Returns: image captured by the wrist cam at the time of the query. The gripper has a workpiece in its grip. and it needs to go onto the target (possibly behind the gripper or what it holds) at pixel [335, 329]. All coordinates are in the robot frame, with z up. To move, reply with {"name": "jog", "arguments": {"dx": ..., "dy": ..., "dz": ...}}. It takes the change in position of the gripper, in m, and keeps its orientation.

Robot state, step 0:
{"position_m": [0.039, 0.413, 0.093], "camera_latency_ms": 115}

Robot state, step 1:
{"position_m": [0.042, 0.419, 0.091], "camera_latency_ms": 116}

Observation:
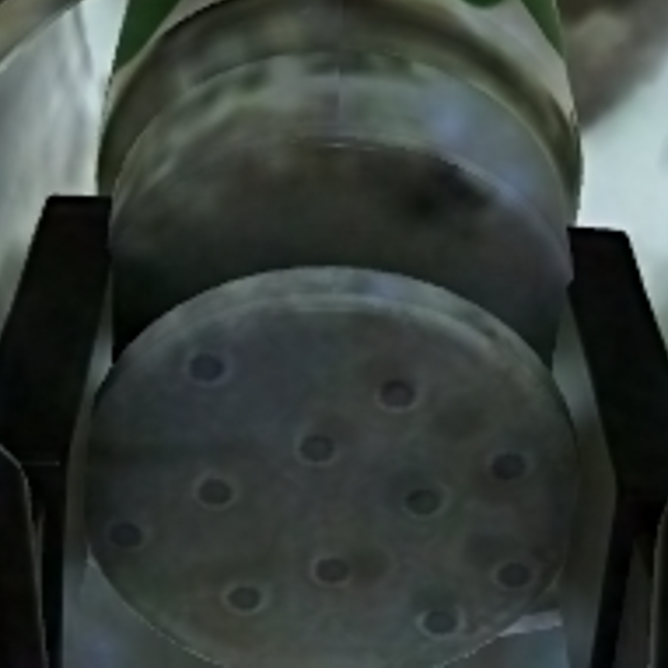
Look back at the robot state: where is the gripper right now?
[0.042, 0.419, 0.091]
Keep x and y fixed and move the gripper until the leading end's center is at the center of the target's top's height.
{"name": "jog", "arguments": {"dx": 0.000, "dy": 0.000, "dz": -0.011}}
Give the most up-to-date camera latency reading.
116 ms
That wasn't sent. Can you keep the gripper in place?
{"name": "jog", "arguments": {"dx": 0.000, "dy": 0.000, "dz": 0.000}}
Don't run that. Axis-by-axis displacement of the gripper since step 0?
[0.003, 0.006, -0.002]
